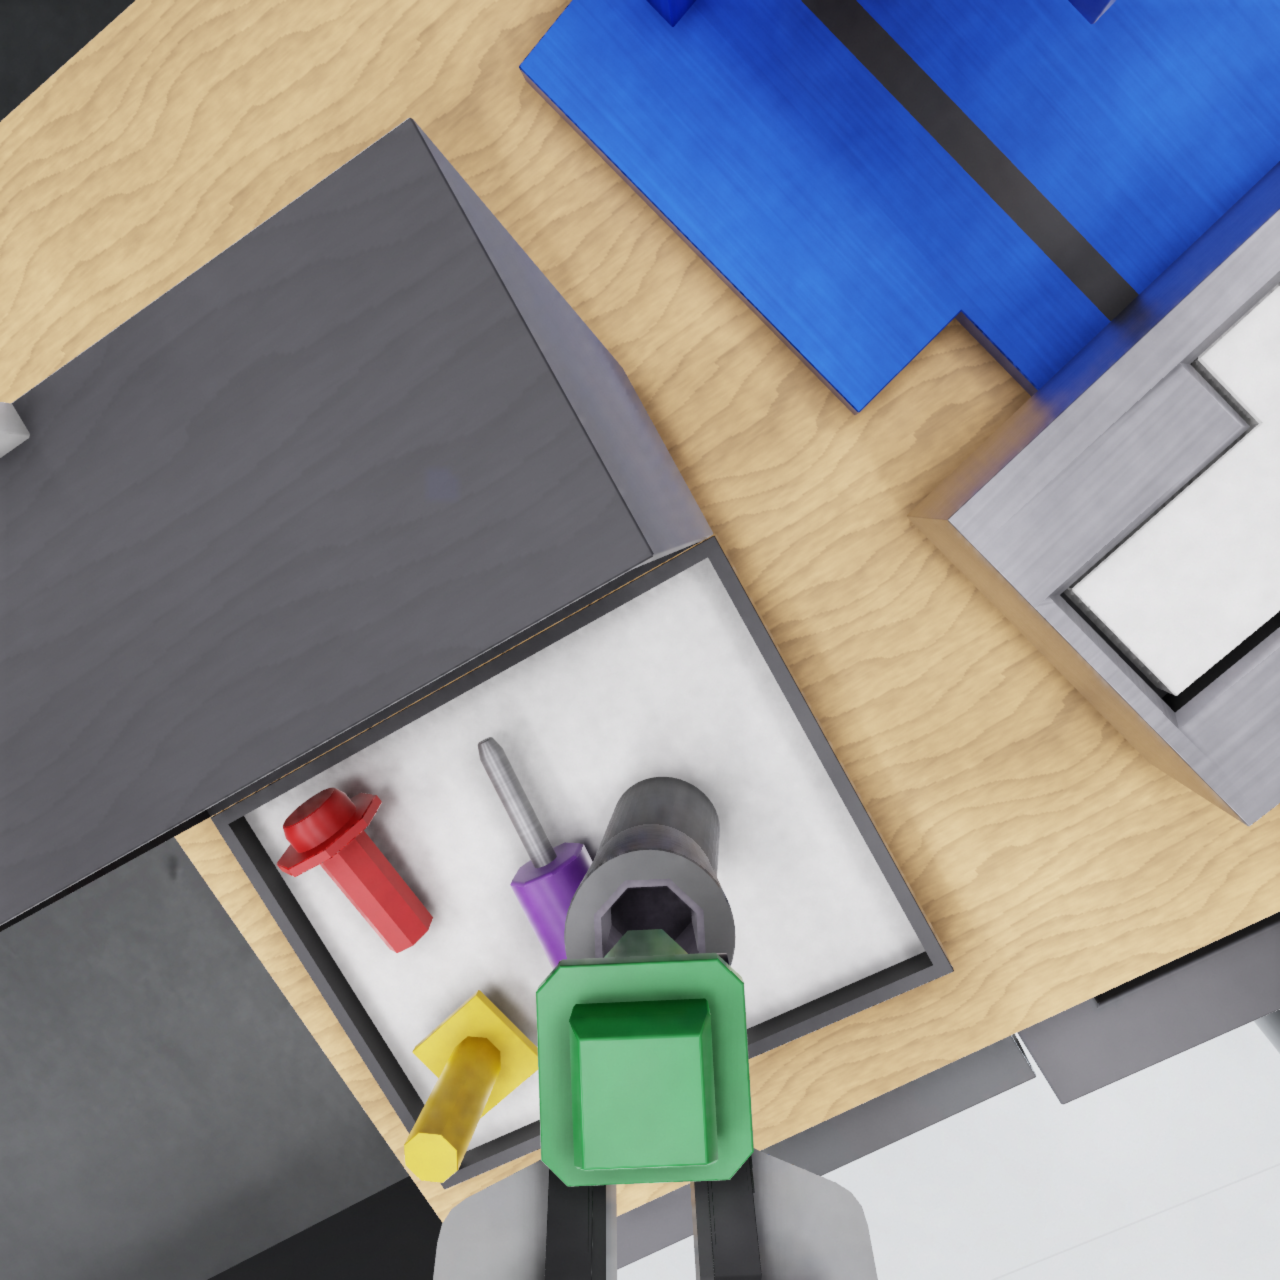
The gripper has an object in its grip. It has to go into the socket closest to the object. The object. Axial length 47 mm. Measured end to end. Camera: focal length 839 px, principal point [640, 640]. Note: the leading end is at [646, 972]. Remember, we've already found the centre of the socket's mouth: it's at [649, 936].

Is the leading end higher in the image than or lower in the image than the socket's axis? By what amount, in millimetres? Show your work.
Leading end at [646, 972], socket at [649, 936]
Gap along the axis ≈ 10.4 mm
Pushed straight in, it lands at [647, 955]
Its miss has a component of 19.9 px toward the bottom of the picture
Scale that way ≈ 6.15 px/mm
Offset = 19.9 / 6.15 = 3.2 mm
Answer: Lower, 3.2 mm

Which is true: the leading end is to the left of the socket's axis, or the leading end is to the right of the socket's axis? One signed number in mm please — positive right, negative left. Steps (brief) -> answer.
Leading end at [646, 972], socket at [649, 936]
Gap along the axis ≈ 10.4 mm
Pushed straight in, it lands at [647, 955]
Its miss has a component of 2.1 px left
Scale that way ≈ 5.91 px/mm
Offset = 2.1 / 5.91 = 0.4 mm
Answer: -0.4

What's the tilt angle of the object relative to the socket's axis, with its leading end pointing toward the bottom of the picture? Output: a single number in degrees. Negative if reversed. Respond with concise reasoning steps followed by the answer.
Leading end at [646, 972]
30 mm back along its center line: [644, 1042]
If it were straight, that would be at [643, 1037]
The difference has a component of 5.0 px toward the bottom of the picture
At about 8.71 px/mm, that's 5.0 / 8.71 = 0.6 mm
Its back end leans asin(0.6 / 30) = 1° that way, so its leading end points toward the top of the picture
Answer: -1
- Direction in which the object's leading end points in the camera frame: [0.02, 0.11, 0.99]
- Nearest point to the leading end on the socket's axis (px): [649, 950]
